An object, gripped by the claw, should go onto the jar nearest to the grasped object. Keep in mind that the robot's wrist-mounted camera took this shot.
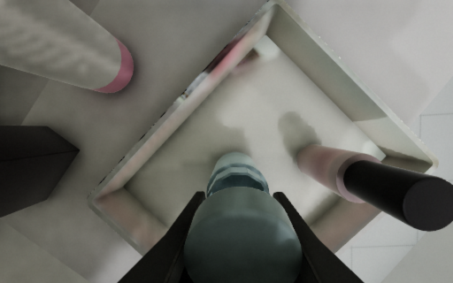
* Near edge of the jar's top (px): [235, 171]
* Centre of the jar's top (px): [238, 203]
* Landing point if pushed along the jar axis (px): [238, 207]
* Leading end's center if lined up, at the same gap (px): [240, 223]

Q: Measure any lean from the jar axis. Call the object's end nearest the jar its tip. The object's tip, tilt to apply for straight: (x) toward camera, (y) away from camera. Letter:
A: y

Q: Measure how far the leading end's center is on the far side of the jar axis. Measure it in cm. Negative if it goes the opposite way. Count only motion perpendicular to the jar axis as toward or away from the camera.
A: 0.22

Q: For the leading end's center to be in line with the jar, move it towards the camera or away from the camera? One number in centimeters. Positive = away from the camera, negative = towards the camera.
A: -0.22
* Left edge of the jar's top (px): [206, 206]
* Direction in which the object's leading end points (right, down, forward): [0.04, -0.25, 0.97]
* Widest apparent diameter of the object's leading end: 96 px
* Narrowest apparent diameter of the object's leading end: 80 px
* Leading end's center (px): [240, 228]
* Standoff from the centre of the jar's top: 1.92 cm
